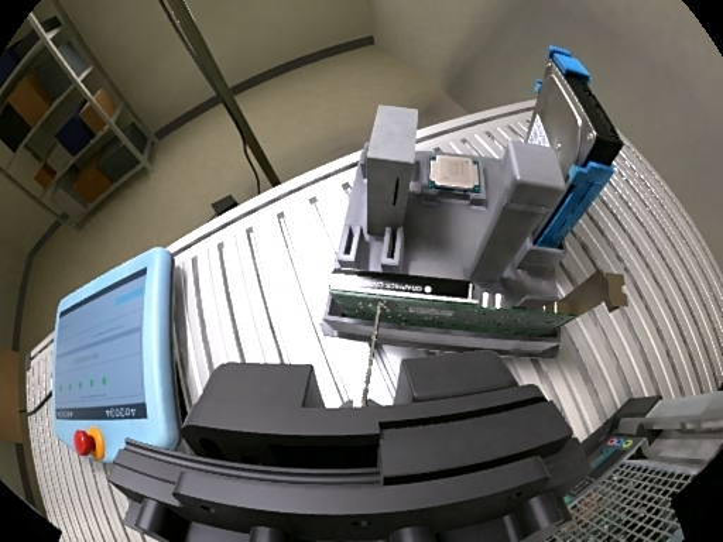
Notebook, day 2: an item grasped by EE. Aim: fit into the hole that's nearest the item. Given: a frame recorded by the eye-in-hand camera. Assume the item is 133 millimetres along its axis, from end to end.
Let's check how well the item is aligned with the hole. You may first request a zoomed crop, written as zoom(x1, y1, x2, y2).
zoom(210, 90, 600, 480)
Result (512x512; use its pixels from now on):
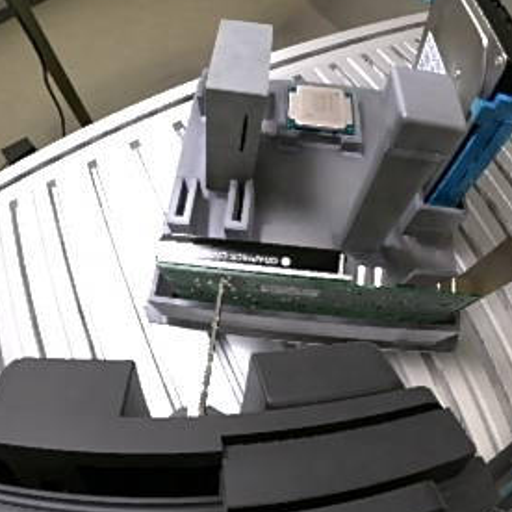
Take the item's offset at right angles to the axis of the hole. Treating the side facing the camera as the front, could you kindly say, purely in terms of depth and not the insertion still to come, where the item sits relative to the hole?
Behind it
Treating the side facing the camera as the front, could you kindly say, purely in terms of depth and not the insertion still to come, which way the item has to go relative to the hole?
Toward the front
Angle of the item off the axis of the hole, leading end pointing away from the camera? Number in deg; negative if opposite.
5
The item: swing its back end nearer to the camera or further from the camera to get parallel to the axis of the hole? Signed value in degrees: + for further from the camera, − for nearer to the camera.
5
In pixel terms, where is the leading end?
(221, 290)
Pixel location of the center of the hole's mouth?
(243, 134)
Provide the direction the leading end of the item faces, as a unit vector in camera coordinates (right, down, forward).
[0.17, -0.87, 0.46]
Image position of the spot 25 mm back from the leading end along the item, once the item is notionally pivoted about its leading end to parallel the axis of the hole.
(212, 342)
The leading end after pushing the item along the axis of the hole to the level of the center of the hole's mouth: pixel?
(242, 143)
